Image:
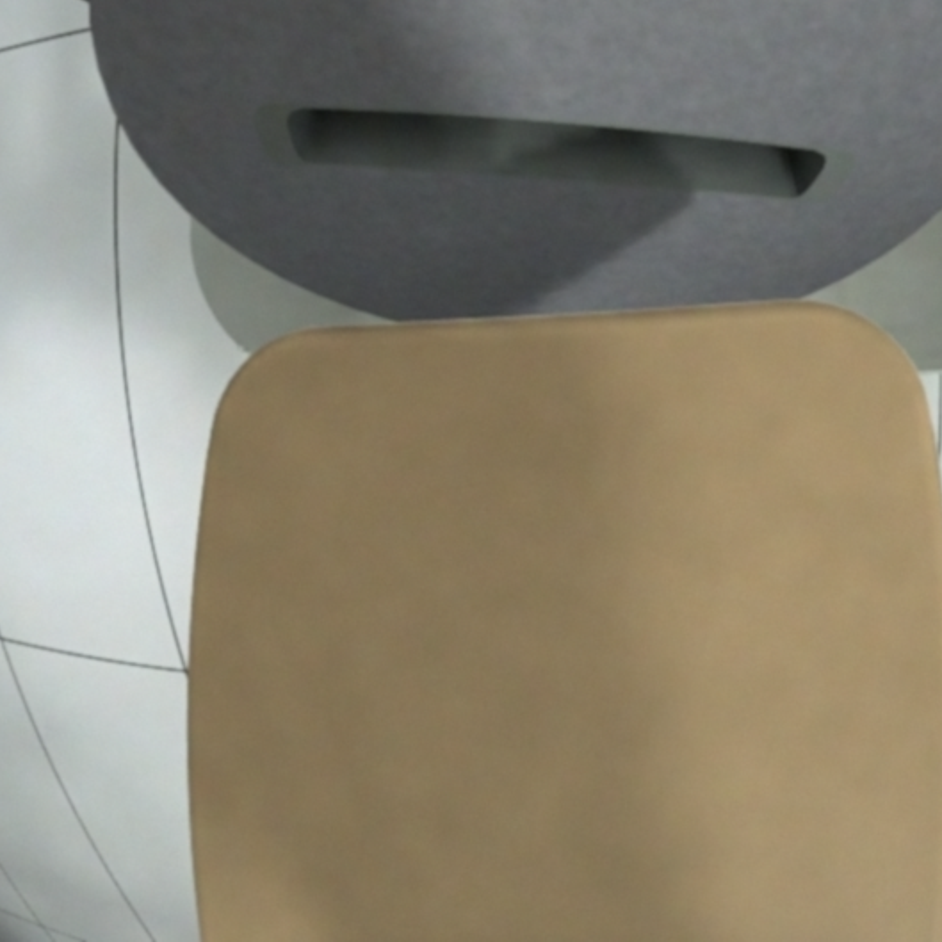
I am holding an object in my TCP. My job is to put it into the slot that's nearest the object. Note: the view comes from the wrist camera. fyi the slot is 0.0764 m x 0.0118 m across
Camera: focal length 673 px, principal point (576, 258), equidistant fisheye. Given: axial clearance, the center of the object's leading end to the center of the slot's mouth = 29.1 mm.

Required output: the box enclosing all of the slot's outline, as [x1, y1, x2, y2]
[282, 107, 834, 199]
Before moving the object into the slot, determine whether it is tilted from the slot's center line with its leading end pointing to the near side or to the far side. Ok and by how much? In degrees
2.6 degrees to the near side
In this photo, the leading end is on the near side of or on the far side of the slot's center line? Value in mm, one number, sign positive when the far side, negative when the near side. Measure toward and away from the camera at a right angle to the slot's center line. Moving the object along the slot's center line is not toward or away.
-6.9
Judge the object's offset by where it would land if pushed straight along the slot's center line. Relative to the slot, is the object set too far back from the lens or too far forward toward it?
Too far forward toward the lens, 6.9 mm.
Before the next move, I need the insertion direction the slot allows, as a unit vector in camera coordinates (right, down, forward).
[-0.01, -0.86, 0.51]
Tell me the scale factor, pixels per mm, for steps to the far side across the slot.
4.7
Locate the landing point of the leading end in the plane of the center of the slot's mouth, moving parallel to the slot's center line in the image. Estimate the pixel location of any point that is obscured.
(551, 117)
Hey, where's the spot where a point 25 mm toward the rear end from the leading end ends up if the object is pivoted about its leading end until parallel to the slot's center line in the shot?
(547, 568)
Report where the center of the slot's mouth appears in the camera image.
(563, 151)
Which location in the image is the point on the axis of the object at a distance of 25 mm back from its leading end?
(546, 569)
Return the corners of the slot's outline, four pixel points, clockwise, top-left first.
(282, 107), (834, 152), (802, 199), (298, 162)
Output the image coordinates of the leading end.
(548, 325)
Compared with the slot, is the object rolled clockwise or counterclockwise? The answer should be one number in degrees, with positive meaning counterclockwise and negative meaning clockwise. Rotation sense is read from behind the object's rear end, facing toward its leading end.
15.7
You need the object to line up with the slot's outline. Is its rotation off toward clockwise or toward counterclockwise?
It's off toward counterclockwise.
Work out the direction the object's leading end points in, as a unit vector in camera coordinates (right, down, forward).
[0.00, -0.88, 0.47]
